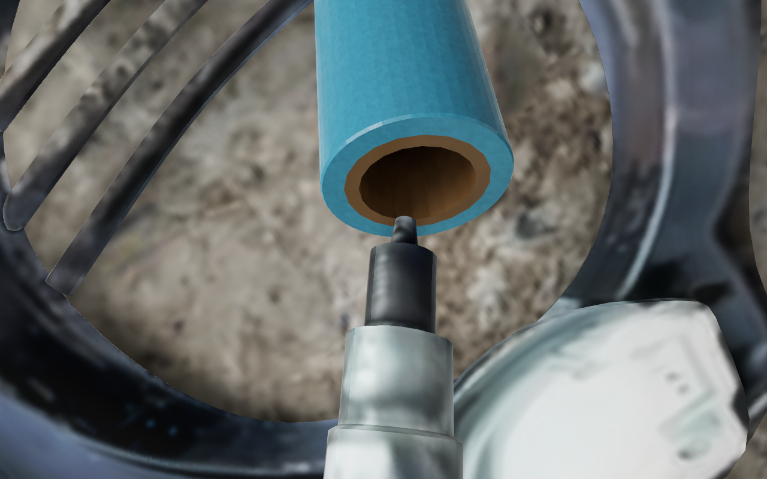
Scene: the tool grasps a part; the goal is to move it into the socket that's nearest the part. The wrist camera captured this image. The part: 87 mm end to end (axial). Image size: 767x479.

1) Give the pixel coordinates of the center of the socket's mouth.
[417, 186]
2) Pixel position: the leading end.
[405, 220]
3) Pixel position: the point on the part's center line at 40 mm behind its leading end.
[395, 443]
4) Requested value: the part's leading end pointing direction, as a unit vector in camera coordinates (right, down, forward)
[0.06, -0.90, 0.43]
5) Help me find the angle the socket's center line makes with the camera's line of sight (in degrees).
52.9°
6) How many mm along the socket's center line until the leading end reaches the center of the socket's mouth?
5.5 mm
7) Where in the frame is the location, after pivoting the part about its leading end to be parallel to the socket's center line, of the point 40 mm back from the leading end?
[436, 439]
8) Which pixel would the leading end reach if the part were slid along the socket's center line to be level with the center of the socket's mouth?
[402, 197]
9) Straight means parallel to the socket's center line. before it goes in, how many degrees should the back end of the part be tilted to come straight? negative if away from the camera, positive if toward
+5.4°
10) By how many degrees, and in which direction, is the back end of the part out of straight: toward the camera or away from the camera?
5.4°, away from the camera
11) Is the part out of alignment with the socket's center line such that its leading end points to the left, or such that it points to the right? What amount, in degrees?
right, 9.4°
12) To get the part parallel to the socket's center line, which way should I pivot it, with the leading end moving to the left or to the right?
left
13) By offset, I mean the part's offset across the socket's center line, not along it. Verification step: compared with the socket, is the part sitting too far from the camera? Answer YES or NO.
YES
